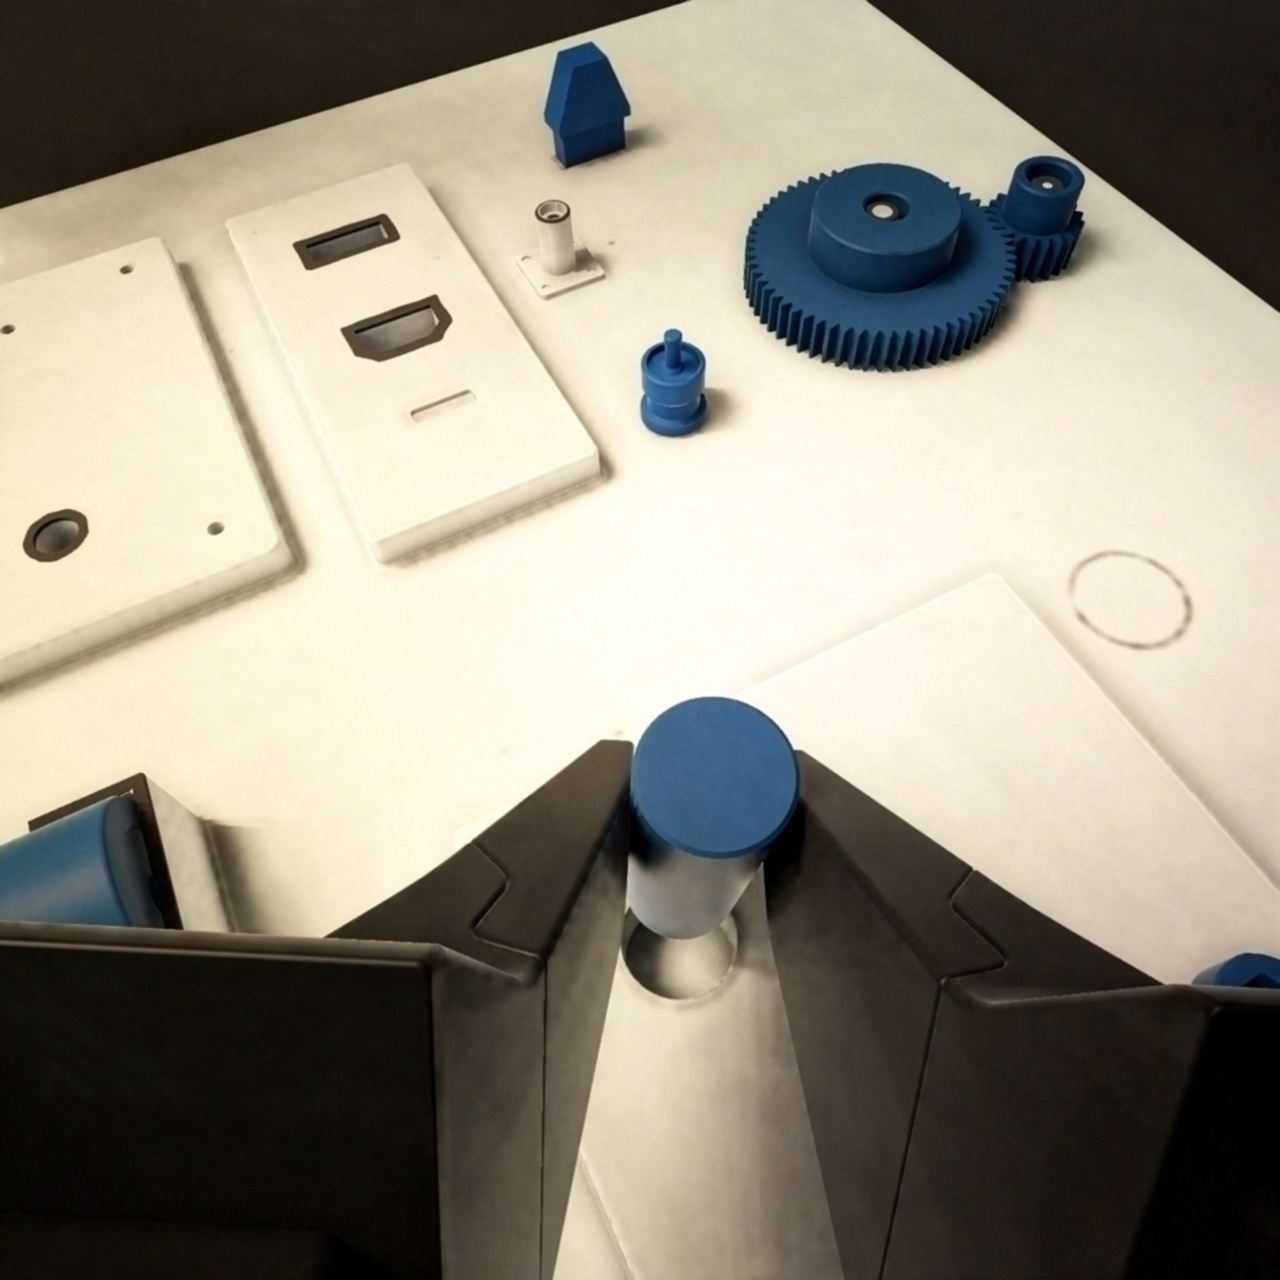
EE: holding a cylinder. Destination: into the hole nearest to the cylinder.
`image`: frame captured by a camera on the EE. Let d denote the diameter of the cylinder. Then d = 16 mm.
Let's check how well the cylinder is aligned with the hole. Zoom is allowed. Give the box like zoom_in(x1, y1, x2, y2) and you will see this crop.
zoom_in(480, 630, 1000, 1150)
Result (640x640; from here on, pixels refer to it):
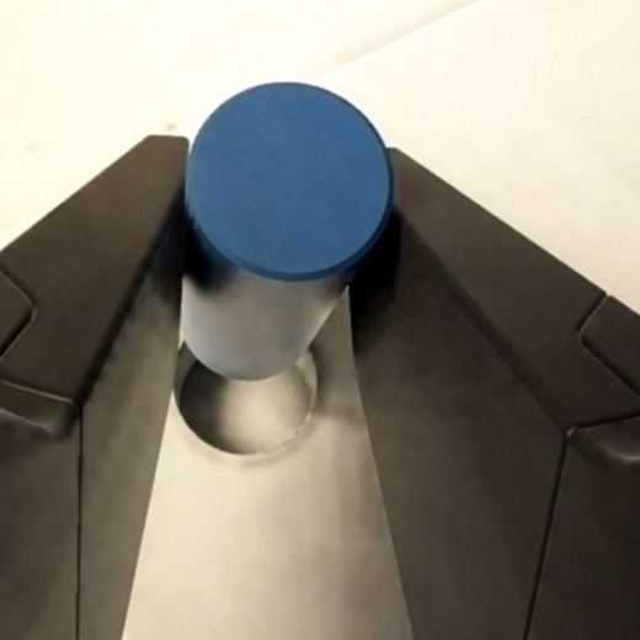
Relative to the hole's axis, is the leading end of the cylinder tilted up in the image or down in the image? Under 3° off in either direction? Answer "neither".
Up
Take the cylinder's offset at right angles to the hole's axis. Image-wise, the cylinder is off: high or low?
High
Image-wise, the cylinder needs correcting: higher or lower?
Lower
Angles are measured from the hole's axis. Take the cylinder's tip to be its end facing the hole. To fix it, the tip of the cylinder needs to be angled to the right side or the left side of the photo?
It needs to be angled to the right side.
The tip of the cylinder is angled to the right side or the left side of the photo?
It is angled to the left side.
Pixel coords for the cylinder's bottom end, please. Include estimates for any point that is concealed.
(246, 309)
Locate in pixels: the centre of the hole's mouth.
(244, 378)
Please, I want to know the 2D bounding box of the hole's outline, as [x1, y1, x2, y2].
[173, 308, 315, 453]
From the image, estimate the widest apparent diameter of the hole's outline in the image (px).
146
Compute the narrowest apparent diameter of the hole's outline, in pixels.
140
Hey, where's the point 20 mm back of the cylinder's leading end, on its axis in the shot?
(260, 267)
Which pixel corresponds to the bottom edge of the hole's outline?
(246, 454)
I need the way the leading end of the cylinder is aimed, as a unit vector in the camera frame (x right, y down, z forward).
[-0.03, 0.44, 0.90]
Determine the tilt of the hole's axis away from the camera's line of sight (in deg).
13.3
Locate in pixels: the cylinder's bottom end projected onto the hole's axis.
(244, 362)
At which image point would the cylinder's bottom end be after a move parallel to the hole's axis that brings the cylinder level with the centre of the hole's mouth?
(246, 327)
